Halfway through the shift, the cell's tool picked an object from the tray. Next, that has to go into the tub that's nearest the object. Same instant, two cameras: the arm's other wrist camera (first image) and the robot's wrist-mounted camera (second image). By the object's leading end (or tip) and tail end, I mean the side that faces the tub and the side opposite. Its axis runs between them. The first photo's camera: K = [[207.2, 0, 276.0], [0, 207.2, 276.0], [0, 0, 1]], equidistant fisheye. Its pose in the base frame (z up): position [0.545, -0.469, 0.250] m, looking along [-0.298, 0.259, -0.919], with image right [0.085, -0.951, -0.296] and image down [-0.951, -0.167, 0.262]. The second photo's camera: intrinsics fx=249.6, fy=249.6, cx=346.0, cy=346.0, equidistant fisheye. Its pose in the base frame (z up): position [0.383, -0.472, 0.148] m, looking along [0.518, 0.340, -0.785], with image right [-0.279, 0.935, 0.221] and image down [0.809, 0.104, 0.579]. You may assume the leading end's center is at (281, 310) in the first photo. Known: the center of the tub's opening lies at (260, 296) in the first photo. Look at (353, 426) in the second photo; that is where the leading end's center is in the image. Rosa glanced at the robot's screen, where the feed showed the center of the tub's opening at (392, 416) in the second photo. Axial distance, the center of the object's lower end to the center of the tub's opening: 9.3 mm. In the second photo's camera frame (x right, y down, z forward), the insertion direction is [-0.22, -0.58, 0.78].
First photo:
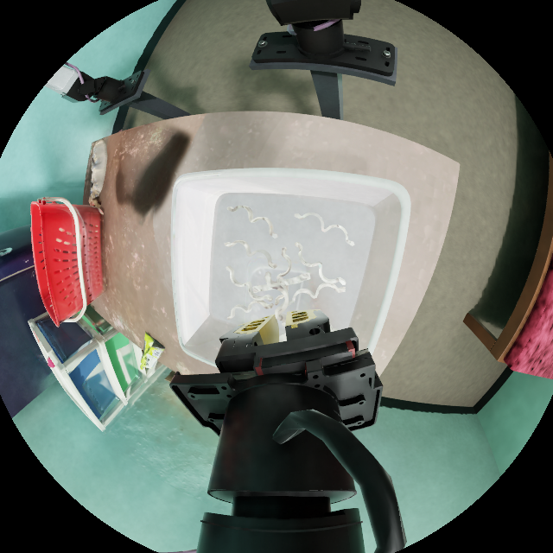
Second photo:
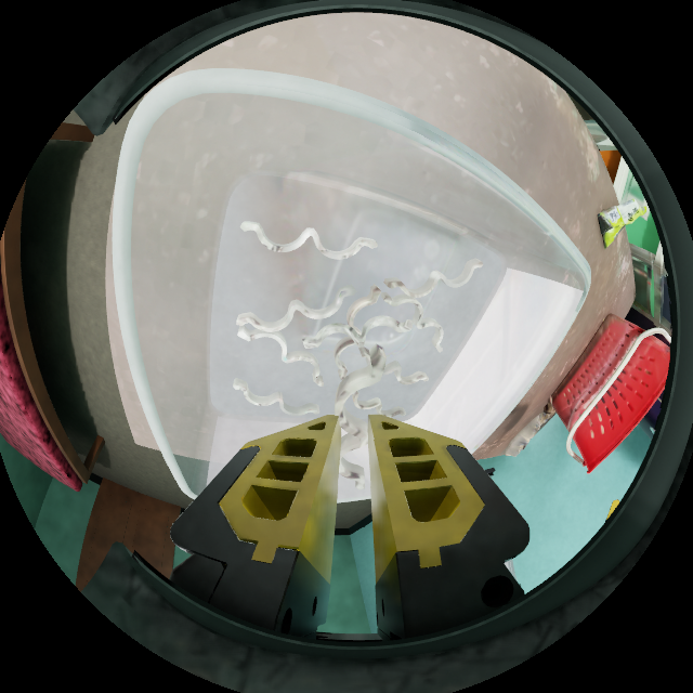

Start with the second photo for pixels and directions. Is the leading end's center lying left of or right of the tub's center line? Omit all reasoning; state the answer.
left

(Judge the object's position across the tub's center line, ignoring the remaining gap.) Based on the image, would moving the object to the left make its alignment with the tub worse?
Yes

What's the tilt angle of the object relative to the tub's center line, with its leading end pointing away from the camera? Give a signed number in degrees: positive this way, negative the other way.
13

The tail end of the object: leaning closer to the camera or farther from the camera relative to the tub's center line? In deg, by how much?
closer, 13°

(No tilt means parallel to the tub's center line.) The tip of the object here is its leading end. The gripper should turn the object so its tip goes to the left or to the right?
So the tip goes to the left.

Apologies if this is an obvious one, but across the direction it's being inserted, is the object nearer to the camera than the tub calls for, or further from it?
nearer

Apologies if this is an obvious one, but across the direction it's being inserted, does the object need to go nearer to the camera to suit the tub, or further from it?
further

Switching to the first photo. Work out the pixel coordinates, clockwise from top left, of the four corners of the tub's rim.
(173, 181), (403, 192), (347, 400), (182, 351)

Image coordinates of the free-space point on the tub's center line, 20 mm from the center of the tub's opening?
(251, 304)

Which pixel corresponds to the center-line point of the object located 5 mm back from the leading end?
(281, 313)

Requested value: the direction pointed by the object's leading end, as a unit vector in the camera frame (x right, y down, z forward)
[0.04, -0.39, 0.92]

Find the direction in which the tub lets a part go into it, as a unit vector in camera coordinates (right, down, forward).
[0.30, -0.26, 0.92]

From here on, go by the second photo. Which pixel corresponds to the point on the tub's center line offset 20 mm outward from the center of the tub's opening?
(406, 450)

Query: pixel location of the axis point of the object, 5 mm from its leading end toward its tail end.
(353, 435)

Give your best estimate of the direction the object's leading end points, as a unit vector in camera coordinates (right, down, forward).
[0.01, -0.45, 0.89]

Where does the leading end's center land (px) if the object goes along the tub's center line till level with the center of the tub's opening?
(348, 410)

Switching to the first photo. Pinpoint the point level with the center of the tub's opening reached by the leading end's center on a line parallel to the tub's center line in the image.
(284, 306)

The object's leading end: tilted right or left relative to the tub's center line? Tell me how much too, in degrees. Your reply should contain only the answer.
left, 15°

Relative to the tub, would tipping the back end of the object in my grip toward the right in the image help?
No
